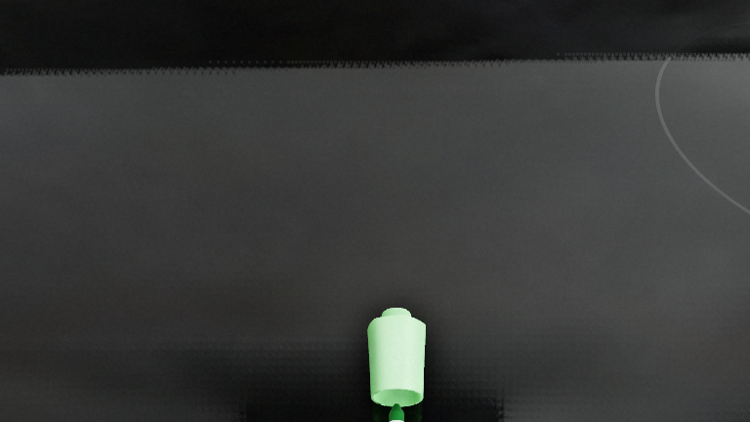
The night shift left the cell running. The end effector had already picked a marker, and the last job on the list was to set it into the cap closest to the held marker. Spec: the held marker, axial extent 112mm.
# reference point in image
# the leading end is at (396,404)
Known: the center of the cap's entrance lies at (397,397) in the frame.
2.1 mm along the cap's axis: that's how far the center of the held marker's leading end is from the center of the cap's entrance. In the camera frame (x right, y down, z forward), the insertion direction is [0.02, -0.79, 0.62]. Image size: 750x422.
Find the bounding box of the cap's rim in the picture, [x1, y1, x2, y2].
[373, 389, 420, 406]

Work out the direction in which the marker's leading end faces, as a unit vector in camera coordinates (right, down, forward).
[0.02, -0.70, 0.72]

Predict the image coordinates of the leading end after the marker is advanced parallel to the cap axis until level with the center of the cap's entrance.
(396,397)

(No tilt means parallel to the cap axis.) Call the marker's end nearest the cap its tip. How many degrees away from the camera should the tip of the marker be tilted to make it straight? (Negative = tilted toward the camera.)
-8°

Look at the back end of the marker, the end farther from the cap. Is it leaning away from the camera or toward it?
Toward it

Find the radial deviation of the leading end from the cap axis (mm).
0.4
